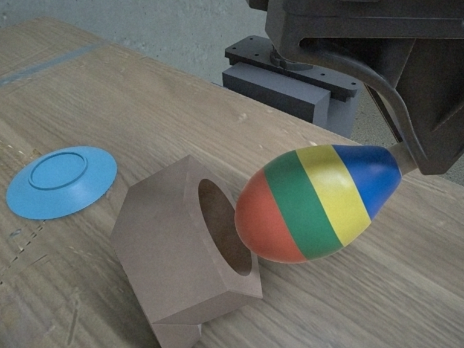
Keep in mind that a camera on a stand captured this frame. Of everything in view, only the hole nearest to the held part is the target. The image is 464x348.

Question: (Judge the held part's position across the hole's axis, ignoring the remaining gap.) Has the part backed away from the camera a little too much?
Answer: Yes
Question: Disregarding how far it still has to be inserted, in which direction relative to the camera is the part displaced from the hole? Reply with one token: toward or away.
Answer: away
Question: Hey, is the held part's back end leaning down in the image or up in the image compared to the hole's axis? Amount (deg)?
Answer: 0°
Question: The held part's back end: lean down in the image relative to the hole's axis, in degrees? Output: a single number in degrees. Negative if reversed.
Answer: 0
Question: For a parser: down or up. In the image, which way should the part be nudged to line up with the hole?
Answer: up
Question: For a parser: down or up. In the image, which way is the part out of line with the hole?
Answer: down
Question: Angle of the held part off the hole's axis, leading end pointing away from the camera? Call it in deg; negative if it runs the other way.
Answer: -1
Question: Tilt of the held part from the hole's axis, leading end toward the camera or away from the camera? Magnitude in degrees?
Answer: toward, 1°
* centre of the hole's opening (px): (226, 225)
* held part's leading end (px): (239, 234)
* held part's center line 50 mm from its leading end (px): (323, 194)
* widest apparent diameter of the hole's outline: 107 px
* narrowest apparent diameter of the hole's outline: 33 px
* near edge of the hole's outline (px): (209, 232)
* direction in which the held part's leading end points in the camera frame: [-0.87, 0.45, 0.22]
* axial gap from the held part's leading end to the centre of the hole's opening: 3 mm
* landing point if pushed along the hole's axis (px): (234, 236)
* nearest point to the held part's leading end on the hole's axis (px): (231, 223)
